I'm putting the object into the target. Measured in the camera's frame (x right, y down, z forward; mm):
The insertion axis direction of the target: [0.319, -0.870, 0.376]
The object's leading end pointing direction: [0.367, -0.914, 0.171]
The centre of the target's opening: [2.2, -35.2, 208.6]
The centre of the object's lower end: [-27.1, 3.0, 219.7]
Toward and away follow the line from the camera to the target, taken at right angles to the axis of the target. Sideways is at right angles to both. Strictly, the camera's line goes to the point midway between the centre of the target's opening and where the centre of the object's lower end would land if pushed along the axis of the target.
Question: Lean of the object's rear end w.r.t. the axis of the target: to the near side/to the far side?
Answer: far side

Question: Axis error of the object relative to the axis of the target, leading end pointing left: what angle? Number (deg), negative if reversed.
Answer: -1

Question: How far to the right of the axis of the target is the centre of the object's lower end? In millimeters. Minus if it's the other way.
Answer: -11.8

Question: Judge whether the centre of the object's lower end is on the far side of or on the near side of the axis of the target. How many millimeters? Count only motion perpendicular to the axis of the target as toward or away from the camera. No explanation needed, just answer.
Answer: far side, 28.7 mm
